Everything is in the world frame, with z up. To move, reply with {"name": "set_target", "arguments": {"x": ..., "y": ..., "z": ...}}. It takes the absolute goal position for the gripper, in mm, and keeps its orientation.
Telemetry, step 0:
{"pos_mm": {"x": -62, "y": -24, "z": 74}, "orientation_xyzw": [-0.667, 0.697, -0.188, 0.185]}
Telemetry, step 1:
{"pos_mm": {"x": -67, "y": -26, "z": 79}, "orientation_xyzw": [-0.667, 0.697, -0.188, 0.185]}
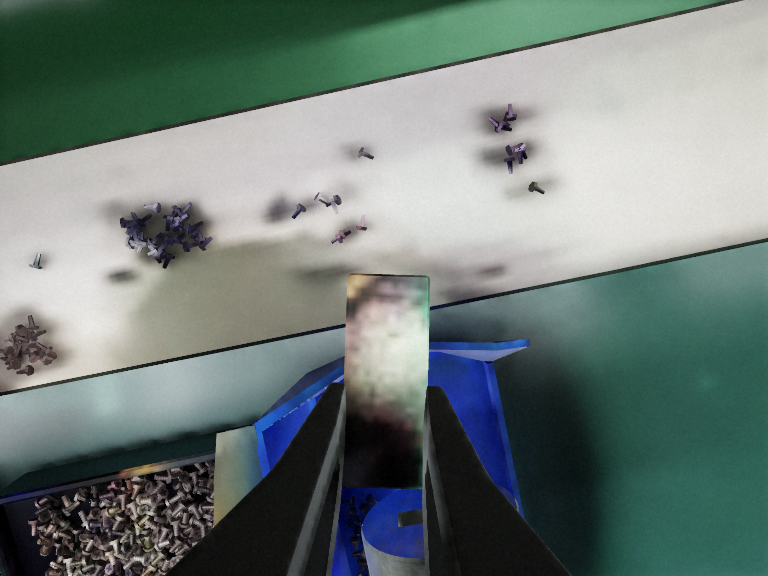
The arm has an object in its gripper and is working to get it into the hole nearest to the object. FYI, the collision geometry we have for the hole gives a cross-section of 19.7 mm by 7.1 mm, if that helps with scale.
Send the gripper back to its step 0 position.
{"name": "set_target", "arguments": {"x": -62, "y": -24, "z": 74}}
